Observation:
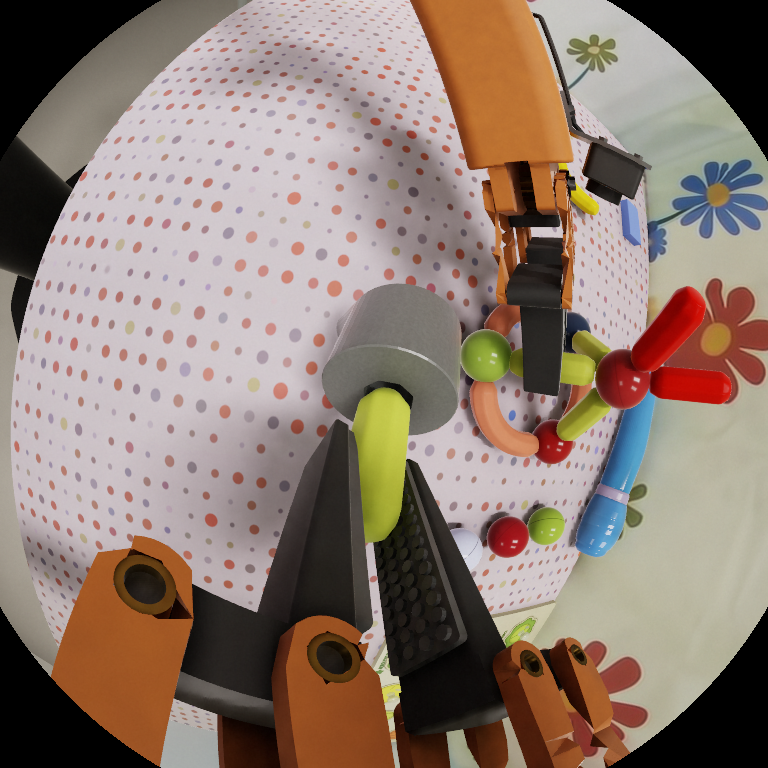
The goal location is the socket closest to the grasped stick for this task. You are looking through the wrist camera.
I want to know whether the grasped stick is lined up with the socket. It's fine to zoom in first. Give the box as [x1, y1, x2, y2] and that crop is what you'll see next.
[240, 320, 480, 560]
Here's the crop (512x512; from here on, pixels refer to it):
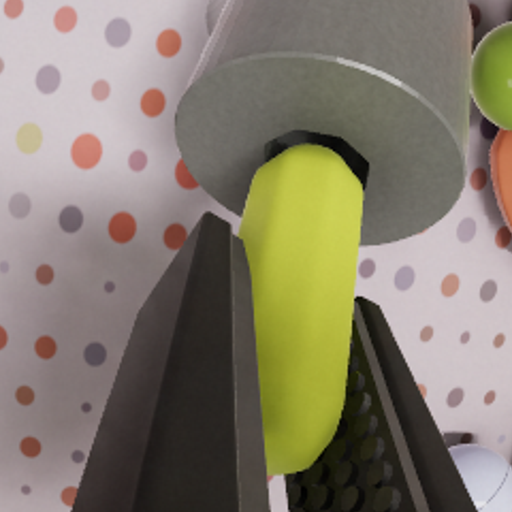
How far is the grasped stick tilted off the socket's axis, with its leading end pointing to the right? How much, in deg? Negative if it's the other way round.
-2
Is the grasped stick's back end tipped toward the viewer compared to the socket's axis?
yes
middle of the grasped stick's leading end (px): (311, 171)
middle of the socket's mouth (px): (315, 167)
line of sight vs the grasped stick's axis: 40°
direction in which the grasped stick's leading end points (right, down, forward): [0.12, -0.59, 0.80]
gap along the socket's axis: 2.2 mm
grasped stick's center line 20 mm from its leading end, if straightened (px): (286, 270)
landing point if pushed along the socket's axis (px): (314, 161)
